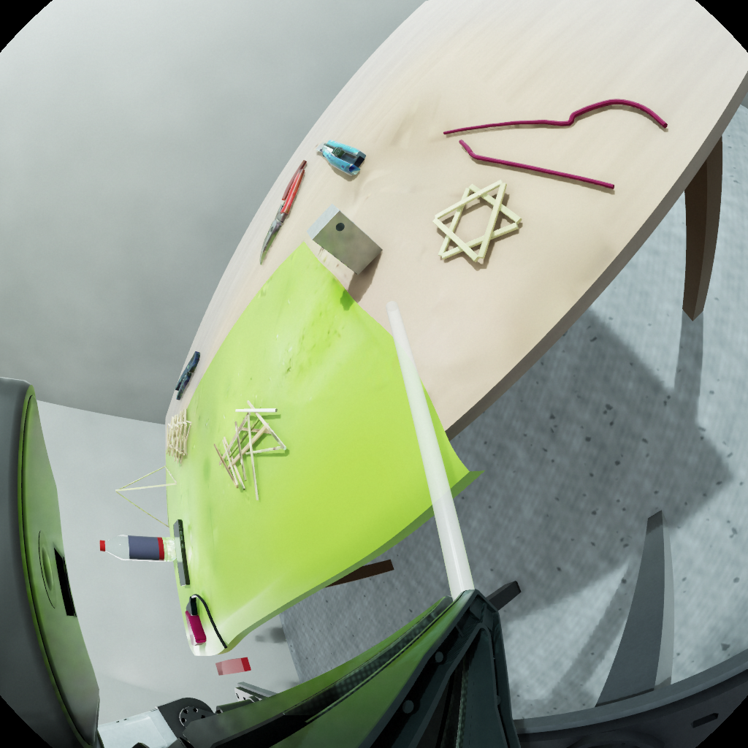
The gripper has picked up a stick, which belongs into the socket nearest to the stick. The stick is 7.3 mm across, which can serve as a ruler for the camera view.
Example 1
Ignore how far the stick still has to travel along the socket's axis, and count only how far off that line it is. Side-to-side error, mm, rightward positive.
-9.0 mm
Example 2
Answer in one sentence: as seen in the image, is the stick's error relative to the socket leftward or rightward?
Its error is leftward.
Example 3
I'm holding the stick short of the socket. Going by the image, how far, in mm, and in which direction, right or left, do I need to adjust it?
9.0 mm, right
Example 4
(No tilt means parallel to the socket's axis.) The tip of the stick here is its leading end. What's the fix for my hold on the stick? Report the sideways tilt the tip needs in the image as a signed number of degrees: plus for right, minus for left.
-16°
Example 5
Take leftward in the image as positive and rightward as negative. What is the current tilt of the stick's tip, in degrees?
-16°
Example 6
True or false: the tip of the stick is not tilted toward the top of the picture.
True
